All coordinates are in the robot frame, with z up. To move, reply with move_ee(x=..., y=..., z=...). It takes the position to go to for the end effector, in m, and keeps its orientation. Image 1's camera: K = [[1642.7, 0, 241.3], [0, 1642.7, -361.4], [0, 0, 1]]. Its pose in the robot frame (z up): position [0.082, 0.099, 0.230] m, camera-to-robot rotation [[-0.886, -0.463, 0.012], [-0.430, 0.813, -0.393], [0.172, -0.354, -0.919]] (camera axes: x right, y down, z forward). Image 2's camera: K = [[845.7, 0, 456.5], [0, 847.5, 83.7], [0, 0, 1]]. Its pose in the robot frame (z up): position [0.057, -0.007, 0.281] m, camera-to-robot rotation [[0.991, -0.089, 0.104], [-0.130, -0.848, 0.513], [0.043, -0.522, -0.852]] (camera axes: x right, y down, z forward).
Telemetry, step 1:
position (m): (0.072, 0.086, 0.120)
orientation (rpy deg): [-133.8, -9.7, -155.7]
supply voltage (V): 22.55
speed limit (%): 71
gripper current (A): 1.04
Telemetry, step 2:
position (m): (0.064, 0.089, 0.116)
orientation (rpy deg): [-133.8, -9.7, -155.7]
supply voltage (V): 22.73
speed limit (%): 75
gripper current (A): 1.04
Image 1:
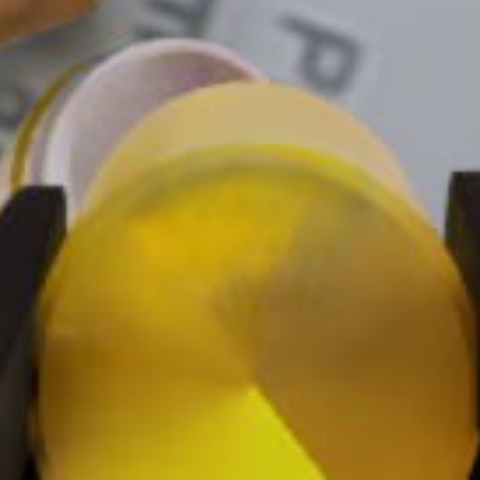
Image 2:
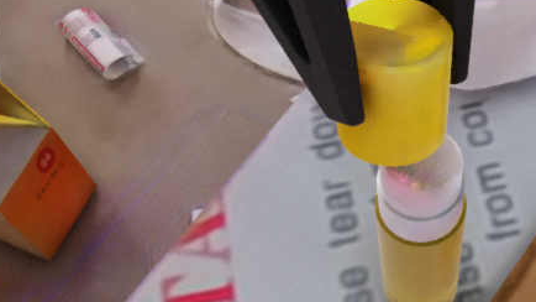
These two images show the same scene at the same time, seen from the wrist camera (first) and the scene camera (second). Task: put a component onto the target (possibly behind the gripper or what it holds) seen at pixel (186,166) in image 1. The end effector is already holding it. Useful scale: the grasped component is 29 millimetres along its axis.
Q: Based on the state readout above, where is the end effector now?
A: (0.064, 0.089, 0.116)
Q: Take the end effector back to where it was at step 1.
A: move_ee(x=0.072, y=0.086, z=0.120)
